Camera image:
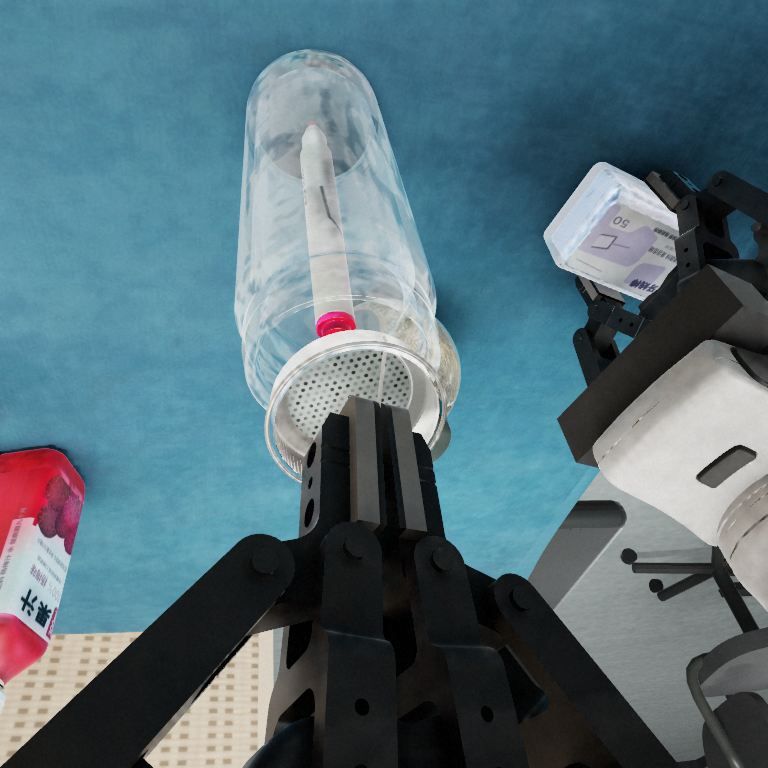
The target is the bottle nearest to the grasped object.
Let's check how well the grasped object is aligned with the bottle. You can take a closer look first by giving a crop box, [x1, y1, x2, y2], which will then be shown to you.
[200, 200, 500, 500]
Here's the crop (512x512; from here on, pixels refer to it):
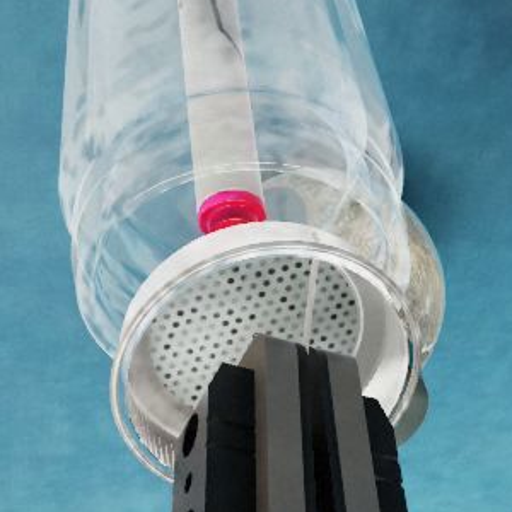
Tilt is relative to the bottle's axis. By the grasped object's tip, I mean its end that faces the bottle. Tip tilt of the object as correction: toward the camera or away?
As correction, the tip should be tilted 12° toward the camera.
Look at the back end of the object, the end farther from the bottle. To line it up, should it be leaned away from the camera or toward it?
Away
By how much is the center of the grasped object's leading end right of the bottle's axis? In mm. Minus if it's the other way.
0.5
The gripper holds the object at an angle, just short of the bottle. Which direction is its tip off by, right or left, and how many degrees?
Left, 7 degrees
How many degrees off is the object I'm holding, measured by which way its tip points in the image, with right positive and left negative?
-7°
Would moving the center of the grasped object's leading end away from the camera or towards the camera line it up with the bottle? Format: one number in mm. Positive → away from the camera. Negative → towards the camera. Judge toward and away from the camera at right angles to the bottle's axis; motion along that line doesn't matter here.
-0.6
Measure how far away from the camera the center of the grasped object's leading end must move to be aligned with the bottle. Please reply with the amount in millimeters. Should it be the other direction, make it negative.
-0.6
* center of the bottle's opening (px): [247, 292]
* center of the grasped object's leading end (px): [255, 334]
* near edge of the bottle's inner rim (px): [231, 172]
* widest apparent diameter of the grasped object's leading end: 257 px
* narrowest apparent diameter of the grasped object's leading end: 208 px
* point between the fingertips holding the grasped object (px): [283, 416]
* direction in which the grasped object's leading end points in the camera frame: [-0.23, -0.54, 0.81]
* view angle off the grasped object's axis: 36 degrees
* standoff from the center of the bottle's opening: 9.9 mm
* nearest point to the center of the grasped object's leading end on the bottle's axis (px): [251, 332]
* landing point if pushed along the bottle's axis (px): [250, 294]
